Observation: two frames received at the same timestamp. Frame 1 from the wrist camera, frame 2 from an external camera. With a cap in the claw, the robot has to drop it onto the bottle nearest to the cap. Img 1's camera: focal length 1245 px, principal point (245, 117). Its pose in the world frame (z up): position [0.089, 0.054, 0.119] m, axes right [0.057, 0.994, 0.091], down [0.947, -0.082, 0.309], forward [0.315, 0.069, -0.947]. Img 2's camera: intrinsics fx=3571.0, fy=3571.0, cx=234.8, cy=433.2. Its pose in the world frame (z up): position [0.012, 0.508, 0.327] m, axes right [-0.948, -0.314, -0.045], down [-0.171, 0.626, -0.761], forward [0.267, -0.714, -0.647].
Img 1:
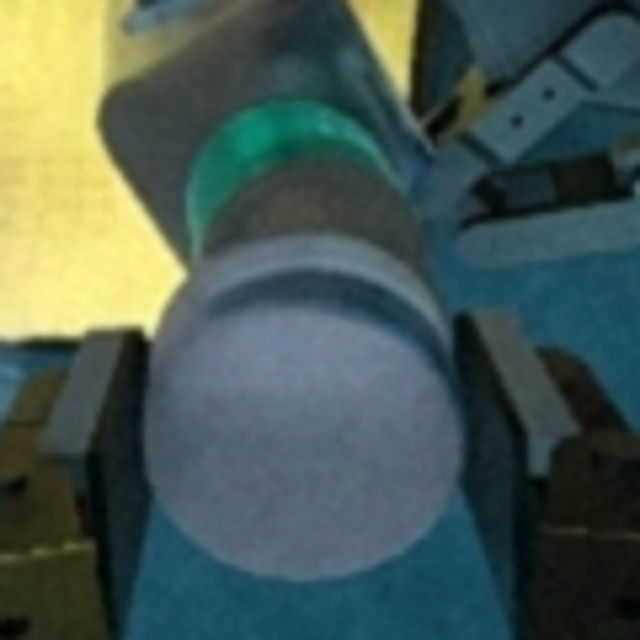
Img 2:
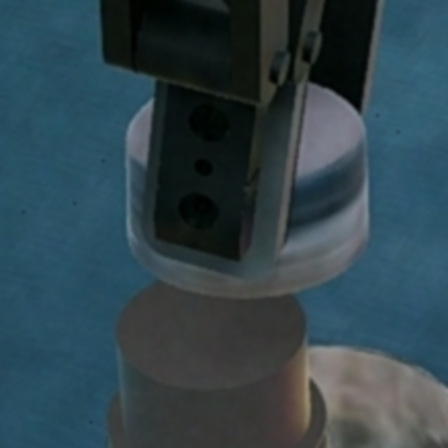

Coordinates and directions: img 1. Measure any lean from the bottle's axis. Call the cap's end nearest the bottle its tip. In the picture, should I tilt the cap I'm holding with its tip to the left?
Yes
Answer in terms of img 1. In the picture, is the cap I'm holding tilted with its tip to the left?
No
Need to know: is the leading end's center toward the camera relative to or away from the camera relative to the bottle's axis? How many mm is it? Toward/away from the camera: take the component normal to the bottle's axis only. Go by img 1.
6.3 mm toward
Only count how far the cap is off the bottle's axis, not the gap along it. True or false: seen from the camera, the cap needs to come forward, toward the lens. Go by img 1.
False
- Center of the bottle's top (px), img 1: (340, 337)
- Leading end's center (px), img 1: (300, 362)
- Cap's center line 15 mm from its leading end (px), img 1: (303, 426)
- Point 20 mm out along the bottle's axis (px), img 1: (365, 410)
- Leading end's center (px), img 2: (248, 235)
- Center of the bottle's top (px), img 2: (211, 327)
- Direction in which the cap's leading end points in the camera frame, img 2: [0.02, 0.83, 0.56]
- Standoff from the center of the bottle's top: 14.3 mm
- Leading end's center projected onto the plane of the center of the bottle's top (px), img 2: (252, 304)
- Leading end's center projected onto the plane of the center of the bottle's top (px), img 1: (286, 313)
